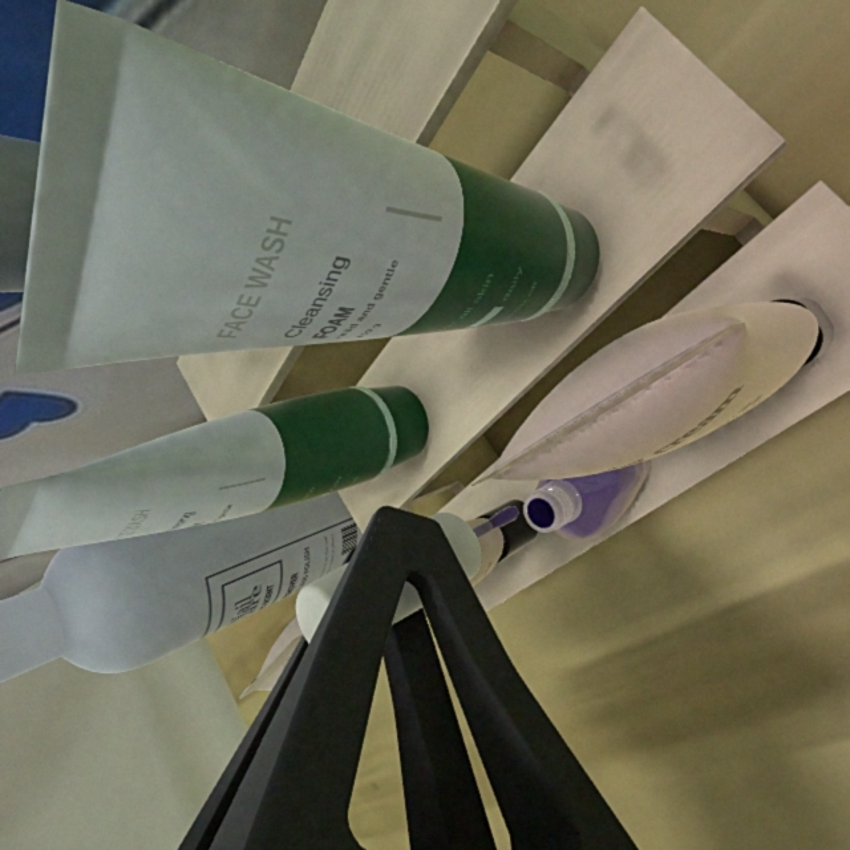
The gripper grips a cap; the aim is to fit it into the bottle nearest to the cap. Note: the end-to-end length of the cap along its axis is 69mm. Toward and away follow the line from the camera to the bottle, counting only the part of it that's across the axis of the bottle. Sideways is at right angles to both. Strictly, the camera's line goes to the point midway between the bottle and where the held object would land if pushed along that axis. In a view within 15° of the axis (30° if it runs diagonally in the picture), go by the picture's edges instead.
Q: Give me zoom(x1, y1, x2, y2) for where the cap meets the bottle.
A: zoom(400, 440, 560, 600)
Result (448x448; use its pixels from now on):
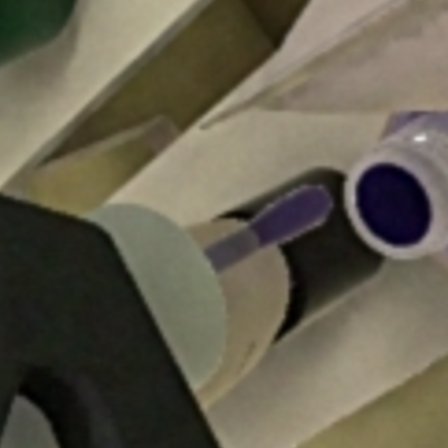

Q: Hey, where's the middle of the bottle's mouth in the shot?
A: [392, 205]

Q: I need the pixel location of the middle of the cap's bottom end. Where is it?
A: [319, 199]

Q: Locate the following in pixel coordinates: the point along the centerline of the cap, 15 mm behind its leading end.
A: [231, 249]

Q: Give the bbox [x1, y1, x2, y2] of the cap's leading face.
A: [302, 180, 336, 219]

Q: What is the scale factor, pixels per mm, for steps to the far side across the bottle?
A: 7.7

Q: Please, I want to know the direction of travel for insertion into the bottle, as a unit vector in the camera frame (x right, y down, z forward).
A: [0.65, -0.19, 0.73]

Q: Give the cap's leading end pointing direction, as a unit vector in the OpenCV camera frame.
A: [0.65, -0.19, 0.73]

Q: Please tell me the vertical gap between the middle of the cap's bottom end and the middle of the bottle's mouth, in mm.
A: 13.8

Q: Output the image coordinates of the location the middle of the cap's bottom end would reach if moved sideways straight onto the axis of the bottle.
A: [321, 247]

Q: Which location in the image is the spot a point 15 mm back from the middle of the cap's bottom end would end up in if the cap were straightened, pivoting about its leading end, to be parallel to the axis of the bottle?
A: [230, 248]

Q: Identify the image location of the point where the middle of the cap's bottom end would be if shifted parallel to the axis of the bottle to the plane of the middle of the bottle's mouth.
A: [390, 160]

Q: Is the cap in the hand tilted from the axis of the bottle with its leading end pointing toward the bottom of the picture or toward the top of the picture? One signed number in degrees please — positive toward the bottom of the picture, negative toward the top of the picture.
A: 0

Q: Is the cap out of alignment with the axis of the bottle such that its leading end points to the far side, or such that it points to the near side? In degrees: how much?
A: 0°

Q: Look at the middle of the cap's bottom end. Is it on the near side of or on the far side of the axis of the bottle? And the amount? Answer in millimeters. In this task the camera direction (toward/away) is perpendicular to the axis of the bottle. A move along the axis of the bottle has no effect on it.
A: 2.8 mm to the near side

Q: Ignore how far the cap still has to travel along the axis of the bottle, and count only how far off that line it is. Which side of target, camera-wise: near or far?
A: Near.
